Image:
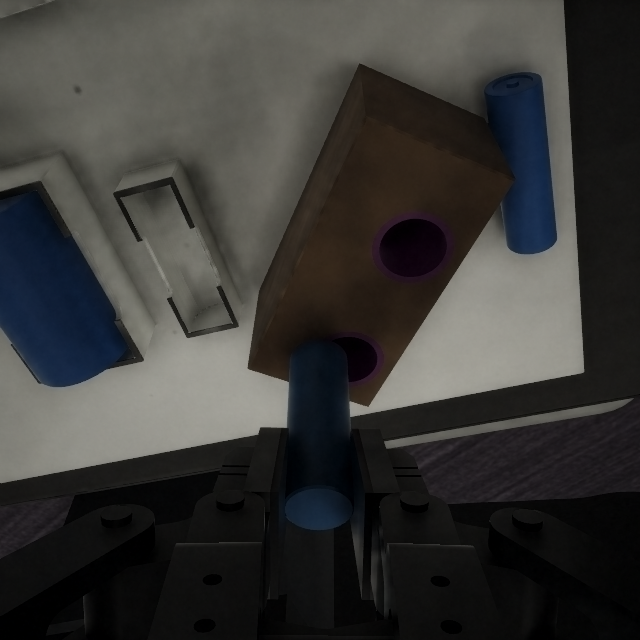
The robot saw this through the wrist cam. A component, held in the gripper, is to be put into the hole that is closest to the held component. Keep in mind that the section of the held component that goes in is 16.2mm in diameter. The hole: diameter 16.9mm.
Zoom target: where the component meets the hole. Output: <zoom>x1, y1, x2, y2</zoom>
<zoom>140, 280, 440, 580</zoom>
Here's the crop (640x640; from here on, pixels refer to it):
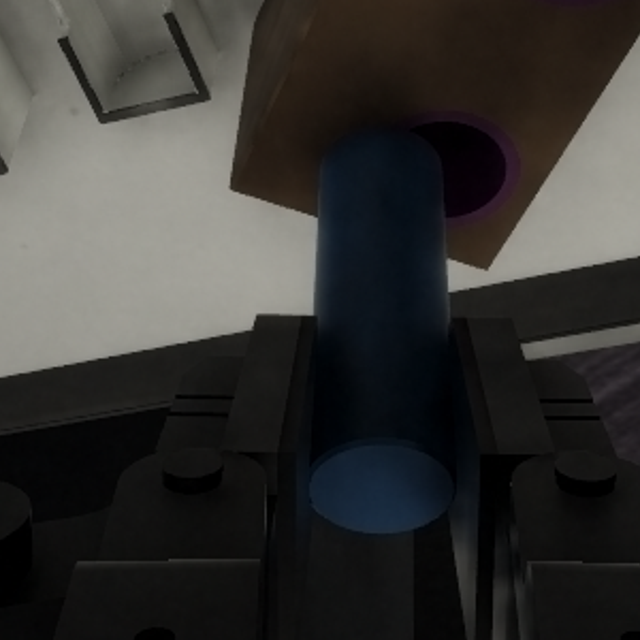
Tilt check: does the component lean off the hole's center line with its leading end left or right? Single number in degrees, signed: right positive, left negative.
-1
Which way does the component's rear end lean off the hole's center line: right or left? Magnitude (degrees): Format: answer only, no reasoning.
1 deg right
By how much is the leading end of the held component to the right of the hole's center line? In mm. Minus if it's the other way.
-8.2
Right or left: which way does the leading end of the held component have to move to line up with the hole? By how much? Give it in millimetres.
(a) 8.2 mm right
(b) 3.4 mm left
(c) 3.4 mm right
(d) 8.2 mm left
a
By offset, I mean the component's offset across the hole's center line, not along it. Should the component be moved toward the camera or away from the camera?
away from the camera
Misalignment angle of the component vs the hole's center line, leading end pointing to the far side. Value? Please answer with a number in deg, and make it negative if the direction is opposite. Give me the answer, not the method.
-1
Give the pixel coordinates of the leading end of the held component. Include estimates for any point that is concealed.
(381, 170)
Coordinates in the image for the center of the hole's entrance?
(443, 171)
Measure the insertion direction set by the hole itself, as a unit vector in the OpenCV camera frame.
[0.01, -0.60, 0.80]
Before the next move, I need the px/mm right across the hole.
7.5
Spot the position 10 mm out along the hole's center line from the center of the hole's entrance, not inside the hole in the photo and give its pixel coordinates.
(444, 222)
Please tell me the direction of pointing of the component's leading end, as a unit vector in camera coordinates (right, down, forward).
[-0.01, -0.61, 0.79]
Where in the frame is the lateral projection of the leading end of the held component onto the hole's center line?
(443, 181)
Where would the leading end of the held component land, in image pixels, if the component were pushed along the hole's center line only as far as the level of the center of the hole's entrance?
(381, 160)
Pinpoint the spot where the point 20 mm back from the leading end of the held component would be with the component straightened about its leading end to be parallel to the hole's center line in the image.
(378, 278)
